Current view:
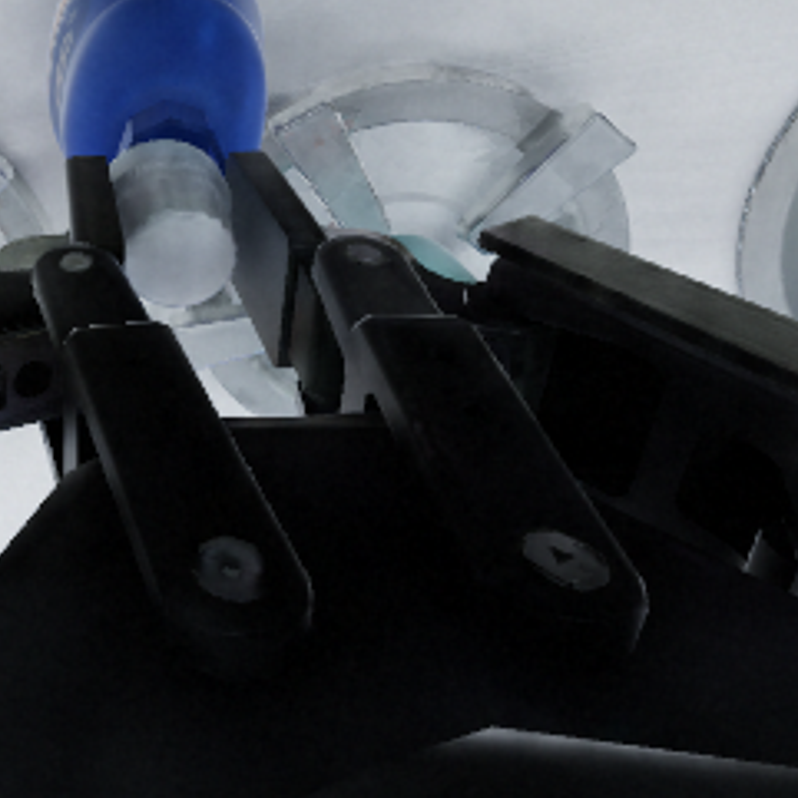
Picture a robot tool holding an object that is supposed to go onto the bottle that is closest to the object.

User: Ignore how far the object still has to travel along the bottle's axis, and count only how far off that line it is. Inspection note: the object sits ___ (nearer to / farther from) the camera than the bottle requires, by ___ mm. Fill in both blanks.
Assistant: Farther from, 4.8 mm
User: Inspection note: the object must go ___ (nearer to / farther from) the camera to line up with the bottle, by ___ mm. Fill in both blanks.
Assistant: Nearer to, 4.8 mm
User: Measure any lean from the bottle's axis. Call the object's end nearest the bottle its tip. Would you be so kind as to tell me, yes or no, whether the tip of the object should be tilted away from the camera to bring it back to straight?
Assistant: Yes
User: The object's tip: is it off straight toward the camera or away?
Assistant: Toward, by 3.4°.
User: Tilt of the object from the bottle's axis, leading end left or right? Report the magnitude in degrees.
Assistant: Left, 4.0 degrees
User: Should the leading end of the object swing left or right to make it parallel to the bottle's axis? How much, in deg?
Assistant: Right, 4.0 degrees
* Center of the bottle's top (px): (172, 167)
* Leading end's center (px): (159, 199)
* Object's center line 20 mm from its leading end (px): (176, 251)
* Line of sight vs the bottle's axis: 21.8 degrees
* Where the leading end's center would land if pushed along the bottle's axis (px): (157, 193)
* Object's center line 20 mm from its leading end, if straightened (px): (166, 246)
